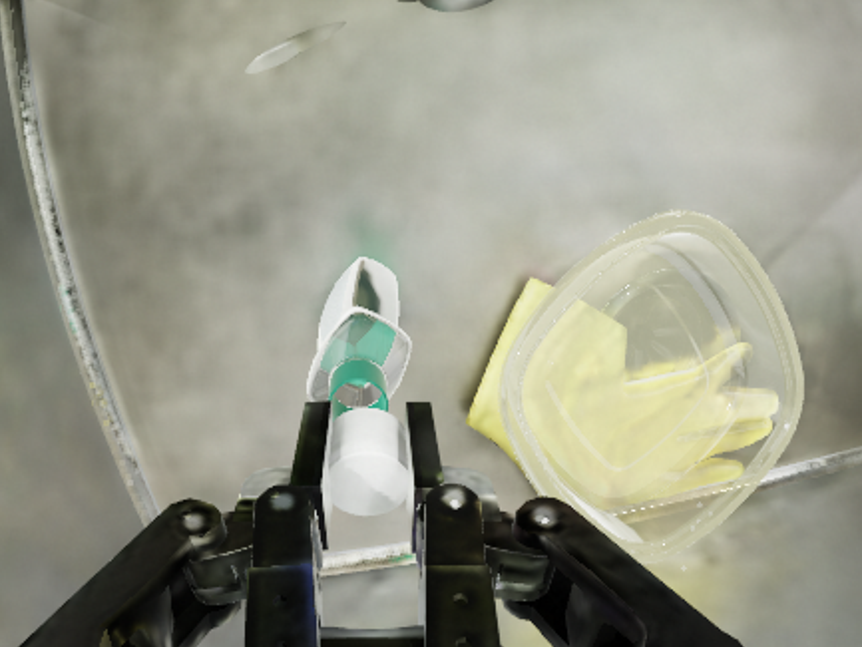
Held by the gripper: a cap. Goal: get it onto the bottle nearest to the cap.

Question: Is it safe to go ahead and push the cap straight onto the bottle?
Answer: No. Tilt the cap's back end 8° closer to the camera, pivoting on its leading end. Shift the cap 0.22 cm left and 0.48 cm farther from the camera. Then guide it straight on.

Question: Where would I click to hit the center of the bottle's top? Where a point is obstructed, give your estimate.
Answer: (358,406)

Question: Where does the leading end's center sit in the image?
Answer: (366,440)

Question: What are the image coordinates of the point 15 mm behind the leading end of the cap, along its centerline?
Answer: (367,477)

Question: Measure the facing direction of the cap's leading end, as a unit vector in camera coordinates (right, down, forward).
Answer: [-0.10, -0.60, 0.79]

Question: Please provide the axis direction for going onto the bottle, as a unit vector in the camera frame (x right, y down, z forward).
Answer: [-0.11, -0.48, 0.87]

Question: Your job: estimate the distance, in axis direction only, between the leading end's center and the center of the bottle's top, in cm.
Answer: 3.11 cm

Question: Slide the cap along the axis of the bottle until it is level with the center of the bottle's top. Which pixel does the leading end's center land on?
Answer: (364,393)

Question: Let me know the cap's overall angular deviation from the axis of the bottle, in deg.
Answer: 8°
